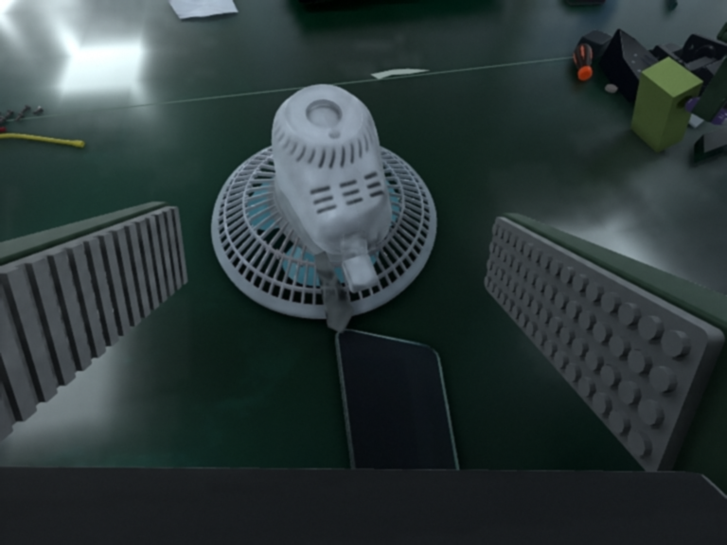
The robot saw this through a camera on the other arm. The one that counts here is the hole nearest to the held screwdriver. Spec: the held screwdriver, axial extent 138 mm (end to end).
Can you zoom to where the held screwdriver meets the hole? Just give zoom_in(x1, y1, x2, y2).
zoom_in(627, 60, 727, 160)
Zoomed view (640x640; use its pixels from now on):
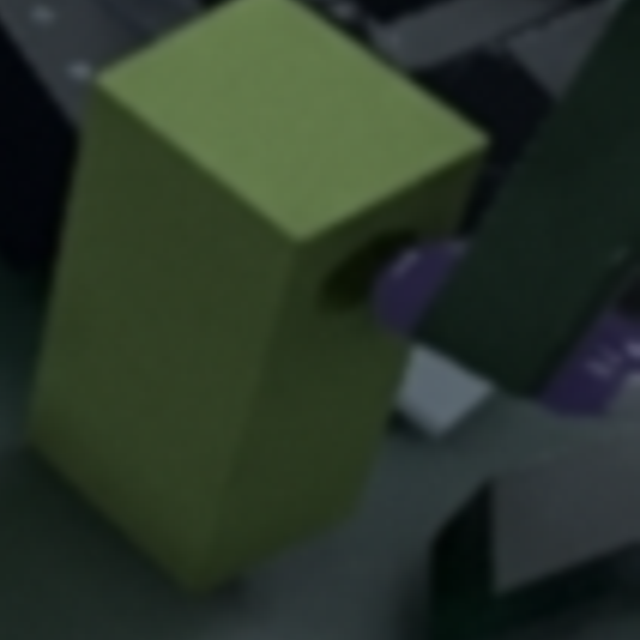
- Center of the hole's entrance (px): (364, 273)
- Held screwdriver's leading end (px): (400, 273)
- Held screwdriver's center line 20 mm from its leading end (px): (496, 320)
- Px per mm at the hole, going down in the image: 7.6
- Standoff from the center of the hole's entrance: 0.0009 m
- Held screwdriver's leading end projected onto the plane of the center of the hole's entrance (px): (397, 270)
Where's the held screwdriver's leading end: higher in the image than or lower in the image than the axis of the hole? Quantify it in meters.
0.0030 m higher
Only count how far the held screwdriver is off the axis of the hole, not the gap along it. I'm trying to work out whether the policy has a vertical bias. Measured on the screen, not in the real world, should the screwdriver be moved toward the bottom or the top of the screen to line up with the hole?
Bottom
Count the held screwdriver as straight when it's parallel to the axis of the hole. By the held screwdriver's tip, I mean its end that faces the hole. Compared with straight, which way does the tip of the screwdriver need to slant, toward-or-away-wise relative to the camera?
Toward the camera
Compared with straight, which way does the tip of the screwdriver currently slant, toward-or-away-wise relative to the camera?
Away from the camera
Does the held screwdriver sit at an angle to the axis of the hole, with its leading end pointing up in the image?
No
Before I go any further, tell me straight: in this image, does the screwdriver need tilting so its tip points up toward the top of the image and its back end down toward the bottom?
Yes
